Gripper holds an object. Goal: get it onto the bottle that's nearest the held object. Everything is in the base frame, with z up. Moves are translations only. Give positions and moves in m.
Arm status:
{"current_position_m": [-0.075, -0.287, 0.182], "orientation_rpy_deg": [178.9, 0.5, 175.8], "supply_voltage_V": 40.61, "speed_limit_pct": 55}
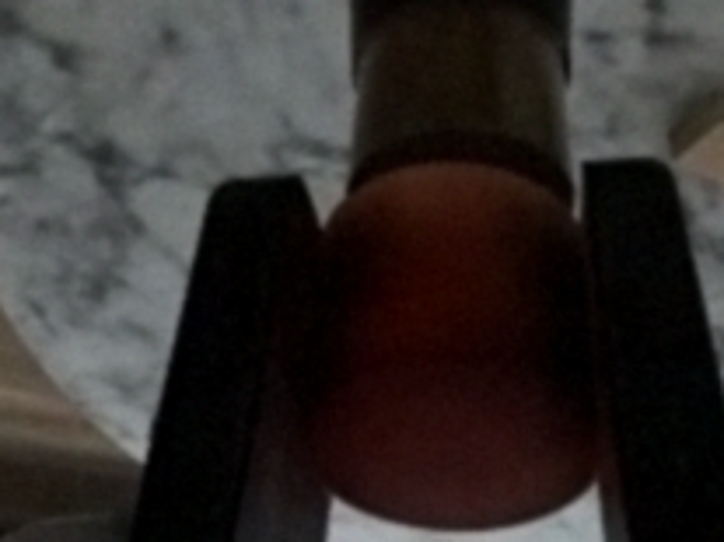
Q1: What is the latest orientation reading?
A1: [178.9, 0.5, 175.8]

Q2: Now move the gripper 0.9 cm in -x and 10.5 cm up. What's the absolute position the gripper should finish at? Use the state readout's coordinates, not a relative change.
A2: [-0.084, -0.287, 0.287]

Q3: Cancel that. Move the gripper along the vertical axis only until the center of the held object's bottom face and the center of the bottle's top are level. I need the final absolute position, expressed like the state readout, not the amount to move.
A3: [-0.075, -0.287, 0.178]
